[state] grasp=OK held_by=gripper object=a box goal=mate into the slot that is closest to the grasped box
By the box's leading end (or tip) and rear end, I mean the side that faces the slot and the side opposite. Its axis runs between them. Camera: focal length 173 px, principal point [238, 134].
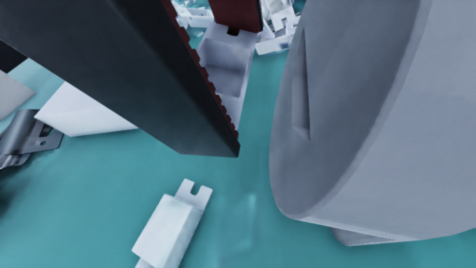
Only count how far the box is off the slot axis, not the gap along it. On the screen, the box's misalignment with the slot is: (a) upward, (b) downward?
(b) downward
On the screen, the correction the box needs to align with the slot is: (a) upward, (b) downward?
(a) upward
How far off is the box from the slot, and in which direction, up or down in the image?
3.9 mm down
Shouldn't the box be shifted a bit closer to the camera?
Yes
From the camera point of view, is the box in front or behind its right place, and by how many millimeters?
Behind, 5.9 mm
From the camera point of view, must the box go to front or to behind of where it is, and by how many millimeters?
To front, 5.9 mm
